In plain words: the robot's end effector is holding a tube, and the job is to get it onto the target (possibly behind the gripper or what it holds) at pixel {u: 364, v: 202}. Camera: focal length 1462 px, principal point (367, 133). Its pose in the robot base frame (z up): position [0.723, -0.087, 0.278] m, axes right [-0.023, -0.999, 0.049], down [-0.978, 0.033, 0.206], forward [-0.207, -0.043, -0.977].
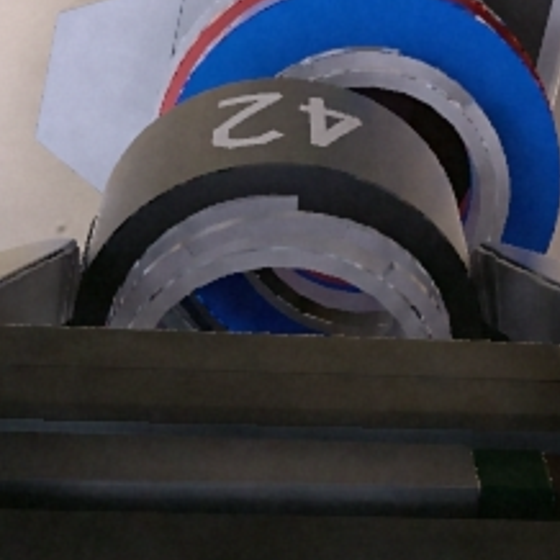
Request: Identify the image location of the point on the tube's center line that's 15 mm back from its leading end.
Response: (278, 300)
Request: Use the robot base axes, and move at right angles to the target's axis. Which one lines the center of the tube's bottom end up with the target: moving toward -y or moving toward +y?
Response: -y
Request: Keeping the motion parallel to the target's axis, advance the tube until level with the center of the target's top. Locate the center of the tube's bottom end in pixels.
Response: (279, 229)
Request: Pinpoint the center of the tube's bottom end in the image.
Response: (279, 243)
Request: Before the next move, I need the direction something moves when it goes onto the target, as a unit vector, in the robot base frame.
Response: [0.00, 0.00, -1.00]
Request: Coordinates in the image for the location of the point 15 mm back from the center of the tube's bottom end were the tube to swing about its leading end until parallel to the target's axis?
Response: (278, 276)
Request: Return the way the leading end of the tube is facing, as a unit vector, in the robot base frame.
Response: [0.22, 0.00, -0.98]
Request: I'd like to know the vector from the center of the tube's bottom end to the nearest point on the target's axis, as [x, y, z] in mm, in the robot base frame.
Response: [3.6, -12.2, 0.0]
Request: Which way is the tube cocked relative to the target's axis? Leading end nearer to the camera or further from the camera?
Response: nearer
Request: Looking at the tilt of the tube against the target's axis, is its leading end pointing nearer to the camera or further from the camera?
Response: nearer
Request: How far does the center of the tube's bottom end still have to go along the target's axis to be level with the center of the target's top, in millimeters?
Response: Unclear when looking along the axis: roughly 0 to 13 mm. A side view would help.
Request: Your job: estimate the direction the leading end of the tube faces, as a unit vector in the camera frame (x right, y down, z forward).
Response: [-0.05, -0.42, 0.91]
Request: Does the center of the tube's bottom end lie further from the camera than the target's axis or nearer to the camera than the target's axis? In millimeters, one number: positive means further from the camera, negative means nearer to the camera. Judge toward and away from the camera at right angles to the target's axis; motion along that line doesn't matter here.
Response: +3
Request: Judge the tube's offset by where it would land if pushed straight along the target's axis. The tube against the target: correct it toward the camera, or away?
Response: toward the camera
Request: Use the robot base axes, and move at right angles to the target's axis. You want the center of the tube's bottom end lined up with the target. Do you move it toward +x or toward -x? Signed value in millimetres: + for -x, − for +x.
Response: -4
